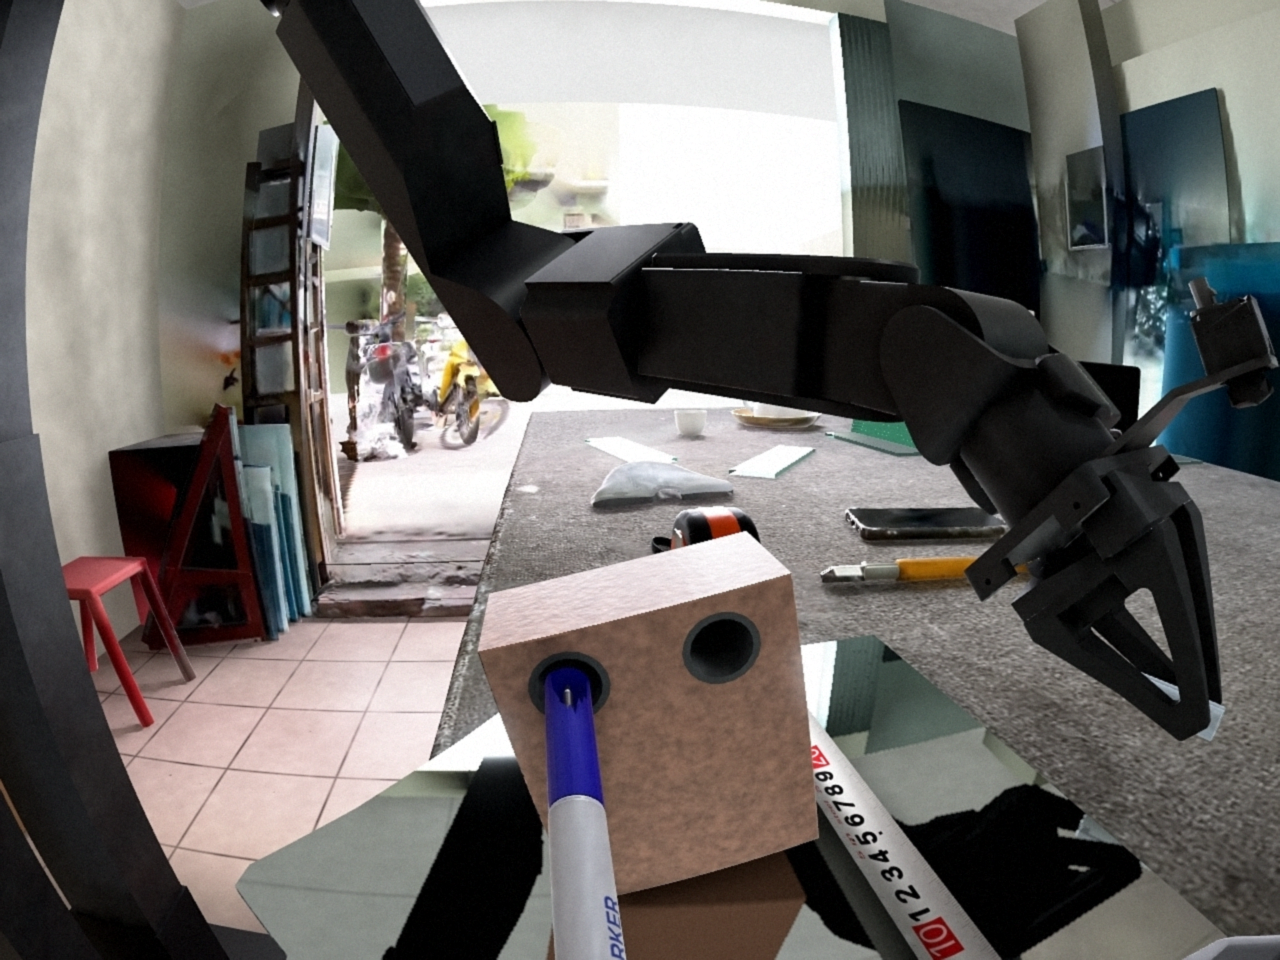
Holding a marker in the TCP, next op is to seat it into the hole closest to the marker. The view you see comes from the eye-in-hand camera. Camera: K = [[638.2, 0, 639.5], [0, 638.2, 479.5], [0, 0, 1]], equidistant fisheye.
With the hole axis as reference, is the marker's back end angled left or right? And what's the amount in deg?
Left, 1°
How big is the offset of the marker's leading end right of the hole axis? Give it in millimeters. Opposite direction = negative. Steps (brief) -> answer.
Leading end at [567, 684], hole at [569, 687]
Gap along the axis ≈ 2.2 mm
Pushed straight in, it lands at [566, 679]
Its miss has a component of 2.0 px left
Scale that way ≈ 4.33 px/mm
Offset = 2.0 / 4.33 = 0.5 mm
Answer: -0.5
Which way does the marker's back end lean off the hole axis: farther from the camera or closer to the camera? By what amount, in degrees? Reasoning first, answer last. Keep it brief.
If it were straight, the marker would be seen about 30° from end-on
It's seen about 38° from end-on
Its back end leans 38 - 30 = 8° farther from the camera, so its leading end points closer to the camera
Answer: Farther, 8°
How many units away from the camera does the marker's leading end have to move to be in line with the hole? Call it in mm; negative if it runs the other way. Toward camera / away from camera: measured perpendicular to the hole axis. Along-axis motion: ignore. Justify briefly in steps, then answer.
Leading end at [567, 684], hole at [569, 687]
Gap along the axis ≈ 2.2 mm
Pushed straight in, it lands at [566, 679]
Its miss has a component of 8.5 px closer to the camera
Scale that way ≈ 3.7 px/mm
Offset = 8.5 / 3.7 = 2.3 mm
Answer: 2.3
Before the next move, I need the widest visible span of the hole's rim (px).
67 px
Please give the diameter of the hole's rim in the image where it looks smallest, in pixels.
56 px
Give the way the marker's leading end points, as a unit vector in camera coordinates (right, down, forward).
[-0.14, -0.34, 0.93]
